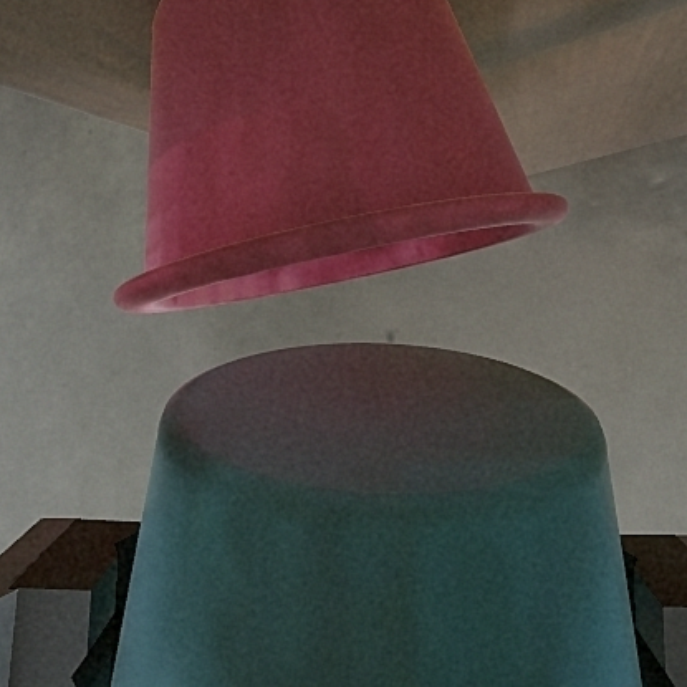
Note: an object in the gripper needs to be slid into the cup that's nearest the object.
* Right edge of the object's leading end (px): x=581, y=393
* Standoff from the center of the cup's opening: 17.5 mm
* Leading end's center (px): x=379, y=391
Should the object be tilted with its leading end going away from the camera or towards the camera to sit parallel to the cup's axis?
Away
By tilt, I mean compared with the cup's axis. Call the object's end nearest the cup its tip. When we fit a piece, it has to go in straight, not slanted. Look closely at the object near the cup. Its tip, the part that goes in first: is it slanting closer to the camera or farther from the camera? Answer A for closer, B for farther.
A
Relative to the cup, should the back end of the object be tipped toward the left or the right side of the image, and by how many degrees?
Toward the right side, 13 degrees
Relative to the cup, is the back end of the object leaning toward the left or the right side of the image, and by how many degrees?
Toward the left side, 13 degrees
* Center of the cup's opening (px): x=350, y=270
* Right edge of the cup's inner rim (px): x=526, y=232
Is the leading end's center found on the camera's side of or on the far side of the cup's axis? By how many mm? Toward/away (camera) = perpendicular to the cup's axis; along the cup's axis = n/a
Hard to tell from this view: somewhere between 16.0 mm to the camera's side and 2.0 mm to the far side. I'd look again from closer, or from another side.
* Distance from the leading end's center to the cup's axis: 10.3 mm
